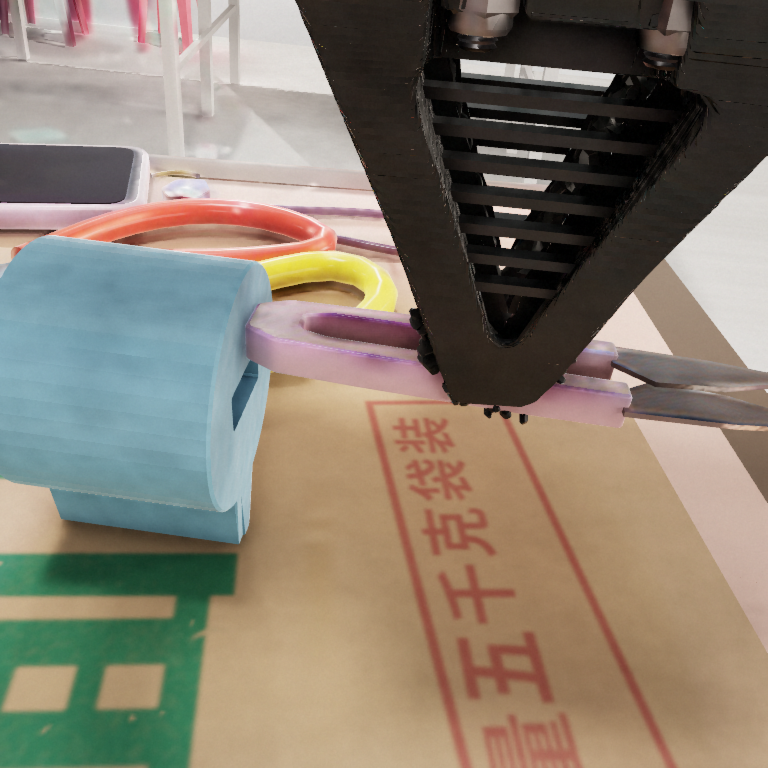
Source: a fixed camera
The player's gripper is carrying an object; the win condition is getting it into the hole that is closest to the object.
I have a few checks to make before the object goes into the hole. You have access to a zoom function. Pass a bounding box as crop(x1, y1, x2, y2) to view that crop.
crop(140, 160, 520, 540)
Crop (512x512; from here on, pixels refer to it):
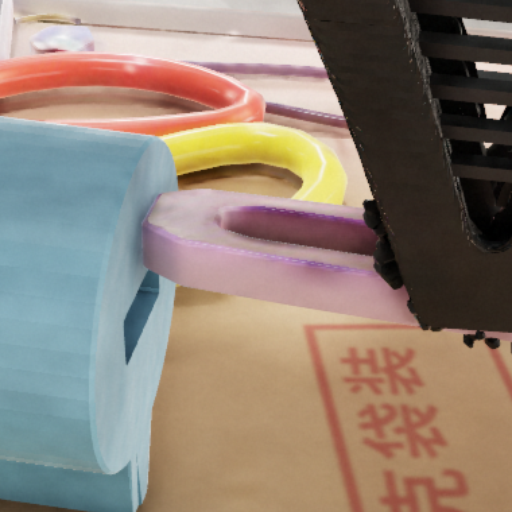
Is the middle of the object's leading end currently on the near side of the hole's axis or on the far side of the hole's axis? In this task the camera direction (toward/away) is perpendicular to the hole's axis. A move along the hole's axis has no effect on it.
near side
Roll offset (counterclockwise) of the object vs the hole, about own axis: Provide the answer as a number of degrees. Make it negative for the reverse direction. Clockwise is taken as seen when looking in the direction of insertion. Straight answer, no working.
-2
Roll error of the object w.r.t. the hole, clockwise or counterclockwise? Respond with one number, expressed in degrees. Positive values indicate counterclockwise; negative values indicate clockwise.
-2
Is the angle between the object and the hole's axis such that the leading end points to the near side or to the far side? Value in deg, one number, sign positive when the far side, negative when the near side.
-1
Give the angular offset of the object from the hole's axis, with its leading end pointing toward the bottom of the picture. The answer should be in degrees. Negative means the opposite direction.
-1
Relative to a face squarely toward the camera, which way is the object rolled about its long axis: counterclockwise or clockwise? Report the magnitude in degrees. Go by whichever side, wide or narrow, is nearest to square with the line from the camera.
counterclockwise, 28°
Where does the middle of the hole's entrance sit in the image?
[142, 306]
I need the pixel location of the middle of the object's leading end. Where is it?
[148, 229]
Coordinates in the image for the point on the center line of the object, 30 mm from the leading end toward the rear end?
[361, 259]
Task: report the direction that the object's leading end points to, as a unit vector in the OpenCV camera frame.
[-0.99, -0.14, 0.02]
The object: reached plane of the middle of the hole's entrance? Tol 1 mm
yes
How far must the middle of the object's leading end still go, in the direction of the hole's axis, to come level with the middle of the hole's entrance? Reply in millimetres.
0.4 mm
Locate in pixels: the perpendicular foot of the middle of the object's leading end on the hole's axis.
[145, 306]
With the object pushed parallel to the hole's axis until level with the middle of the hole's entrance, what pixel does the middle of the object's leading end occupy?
[146, 229]
